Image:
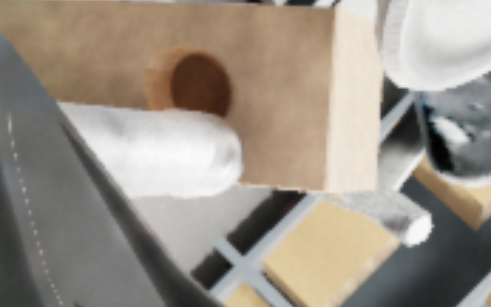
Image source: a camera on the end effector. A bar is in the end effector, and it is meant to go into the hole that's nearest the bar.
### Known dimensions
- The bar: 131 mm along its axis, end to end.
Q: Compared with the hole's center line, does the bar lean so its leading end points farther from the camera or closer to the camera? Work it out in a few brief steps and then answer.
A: Leading end at (202, 152)
30 mm back along its center line: (147, 149)
If it were straight, that would be at (129, 150)
The difference has a component of 17.2 px closer to the camera
At about 6.6 px/mm, that's 17.2 / 6.6 = 2.6 mm
Its tail end leans asin(2.6 / 30) = 5° that way, so its leading end points farther from the camera
Final answer: Farther
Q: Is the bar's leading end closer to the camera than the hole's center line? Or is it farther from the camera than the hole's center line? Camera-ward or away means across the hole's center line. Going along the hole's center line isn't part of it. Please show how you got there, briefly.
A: Leading end at (202, 152), hole at (185, 90)
Gap along the axis ≈ 2.9 mm
Pushed straight in, it lands at (208, 152)
Its miss has a component of 27.6 px closer to the camera
Scale that way ≈ 5.78 px/mm
Offset = 27.6 / 5.78 = 4.8 mm
Final answer: Closer
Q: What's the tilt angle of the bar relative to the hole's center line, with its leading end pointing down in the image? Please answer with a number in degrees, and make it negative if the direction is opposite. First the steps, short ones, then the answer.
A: Leading end at (202, 152)
30 mm back along its center line: (147, 149)
If it were straight, that would be at (129, 150)
The difference has a component of 2.2 px up in the image
At about 7.17 px/mm, that's 2.2 / 7.17 = 0.3 mm
Its tail end leans asin(0.3 / 30) = 1° that way, so its leading end points down in the image
Final answer: 1
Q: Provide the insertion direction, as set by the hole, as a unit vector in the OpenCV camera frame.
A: [0.44, 0.10, 0.89]
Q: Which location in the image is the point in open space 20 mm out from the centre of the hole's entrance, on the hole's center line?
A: (138, 83)
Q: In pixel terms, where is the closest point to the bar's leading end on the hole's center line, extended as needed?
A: (179, 89)
